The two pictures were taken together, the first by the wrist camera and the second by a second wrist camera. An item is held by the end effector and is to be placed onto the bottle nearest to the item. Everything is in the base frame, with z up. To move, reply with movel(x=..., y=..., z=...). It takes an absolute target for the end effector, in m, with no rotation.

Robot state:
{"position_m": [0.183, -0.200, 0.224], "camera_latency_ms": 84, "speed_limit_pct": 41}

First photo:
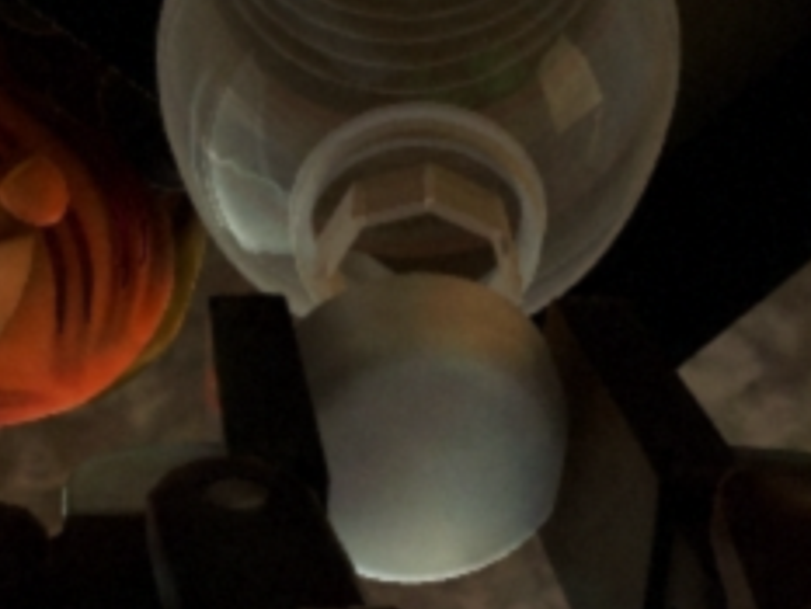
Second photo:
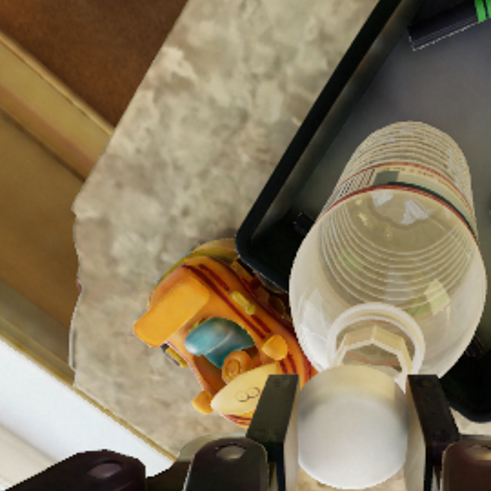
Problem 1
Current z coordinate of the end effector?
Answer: 0.224 m
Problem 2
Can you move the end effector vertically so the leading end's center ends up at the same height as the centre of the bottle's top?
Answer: movel(x=0.183, y=-0.200, z=0.196)
